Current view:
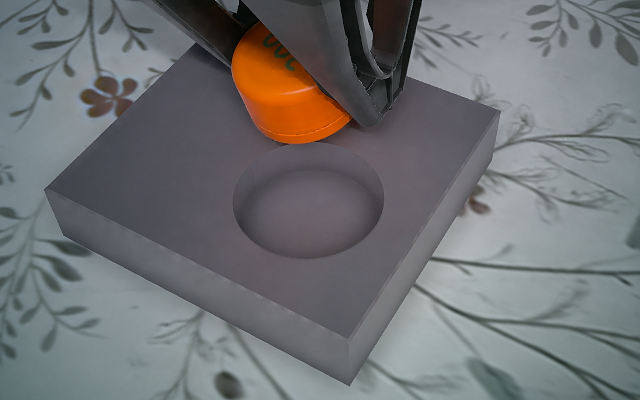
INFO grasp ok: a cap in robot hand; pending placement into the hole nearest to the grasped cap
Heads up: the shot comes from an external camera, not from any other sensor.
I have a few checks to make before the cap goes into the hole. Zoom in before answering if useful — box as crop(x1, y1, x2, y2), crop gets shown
crop(120, 0, 510, 390)
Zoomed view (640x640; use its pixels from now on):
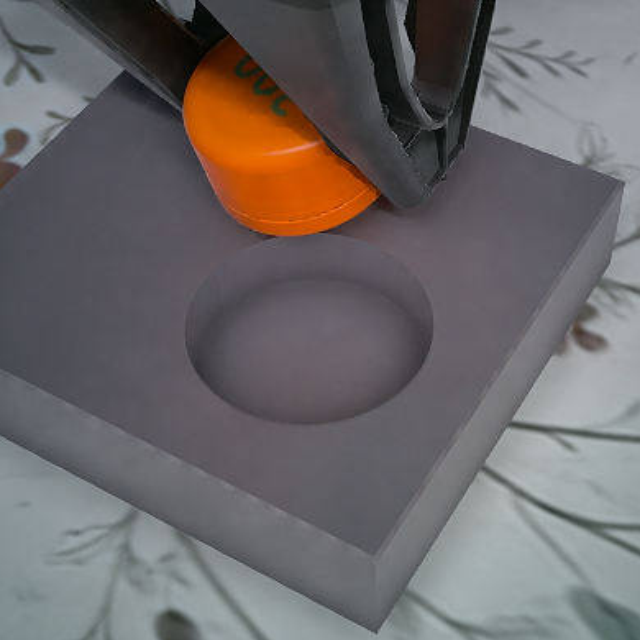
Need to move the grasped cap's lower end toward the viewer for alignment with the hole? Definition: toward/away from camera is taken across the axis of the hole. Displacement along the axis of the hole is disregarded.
Yes
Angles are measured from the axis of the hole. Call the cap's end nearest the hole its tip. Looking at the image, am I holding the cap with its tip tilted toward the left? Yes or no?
No
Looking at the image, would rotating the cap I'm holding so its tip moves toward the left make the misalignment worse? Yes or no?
No
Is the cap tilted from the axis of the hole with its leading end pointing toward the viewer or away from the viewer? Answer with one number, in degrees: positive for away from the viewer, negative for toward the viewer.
6
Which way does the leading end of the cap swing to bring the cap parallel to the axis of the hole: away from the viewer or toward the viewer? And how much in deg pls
Toward, 6°
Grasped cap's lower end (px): [306, 157]
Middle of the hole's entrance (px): [308, 323]
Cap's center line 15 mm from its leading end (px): [279, 93]
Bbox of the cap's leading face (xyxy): [214, 82, 402, 236]
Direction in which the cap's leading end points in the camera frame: [0.25, 0.52, 0.82]
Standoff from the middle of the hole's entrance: 6.4 mm
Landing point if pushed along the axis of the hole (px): [308, 186]
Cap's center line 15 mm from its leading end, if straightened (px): [302, 82]
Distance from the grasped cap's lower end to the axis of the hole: 28.2 mm
